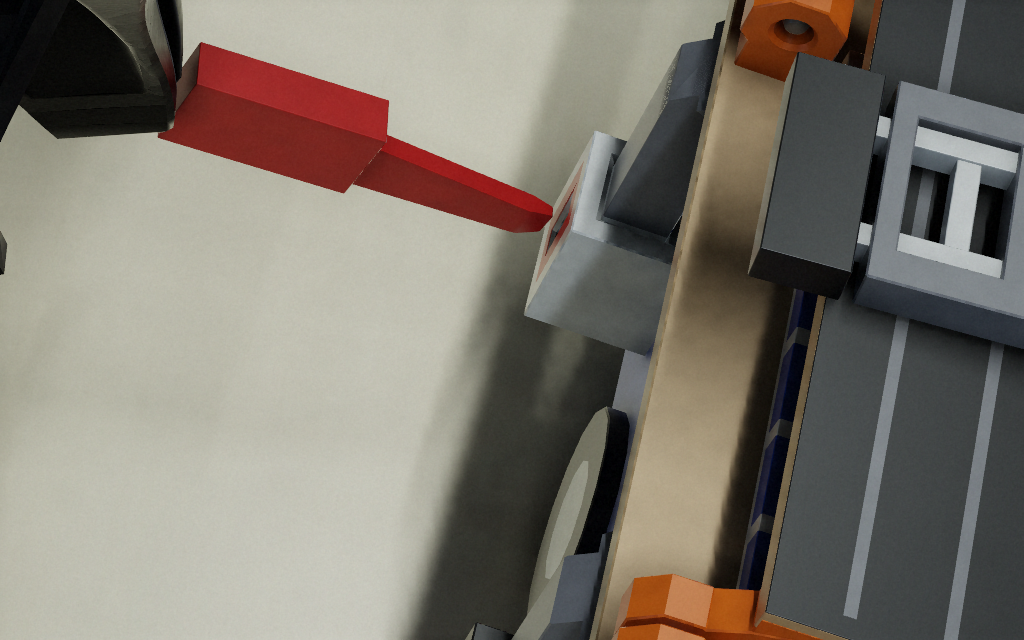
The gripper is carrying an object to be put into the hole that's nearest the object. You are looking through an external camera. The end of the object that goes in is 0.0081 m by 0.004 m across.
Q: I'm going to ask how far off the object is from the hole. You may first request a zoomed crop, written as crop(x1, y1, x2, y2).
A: crop(360, 70, 620, 330)
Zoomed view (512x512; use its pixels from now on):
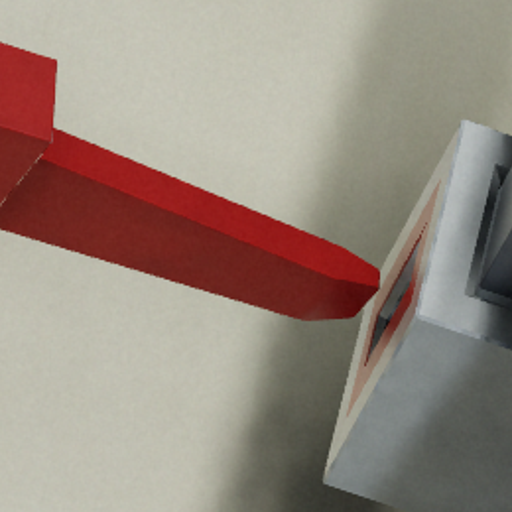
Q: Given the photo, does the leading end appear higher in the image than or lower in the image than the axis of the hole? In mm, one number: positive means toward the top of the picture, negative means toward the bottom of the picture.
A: -0.5
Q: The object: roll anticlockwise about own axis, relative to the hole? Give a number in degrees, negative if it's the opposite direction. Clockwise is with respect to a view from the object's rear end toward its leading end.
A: +3
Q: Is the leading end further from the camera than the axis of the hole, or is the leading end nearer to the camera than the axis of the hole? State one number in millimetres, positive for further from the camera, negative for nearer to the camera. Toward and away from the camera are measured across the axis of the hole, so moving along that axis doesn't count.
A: +4.1
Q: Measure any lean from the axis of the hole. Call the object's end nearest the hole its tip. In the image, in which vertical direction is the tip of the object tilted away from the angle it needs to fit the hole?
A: Up
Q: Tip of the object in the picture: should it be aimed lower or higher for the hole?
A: lower
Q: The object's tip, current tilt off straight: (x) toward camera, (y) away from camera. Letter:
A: y
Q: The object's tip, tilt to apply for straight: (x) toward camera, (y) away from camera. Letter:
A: x
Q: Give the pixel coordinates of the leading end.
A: [366, 295]
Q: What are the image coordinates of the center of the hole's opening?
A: [394, 299]
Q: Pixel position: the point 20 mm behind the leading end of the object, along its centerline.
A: [165, 234]
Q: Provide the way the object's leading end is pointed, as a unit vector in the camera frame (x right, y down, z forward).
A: [0.90, 0.26, 0.35]
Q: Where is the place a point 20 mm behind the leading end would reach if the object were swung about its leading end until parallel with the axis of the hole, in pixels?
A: [156, 224]
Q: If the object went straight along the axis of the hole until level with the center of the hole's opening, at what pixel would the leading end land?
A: [388, 302]
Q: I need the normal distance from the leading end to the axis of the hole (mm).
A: 4.2 mm
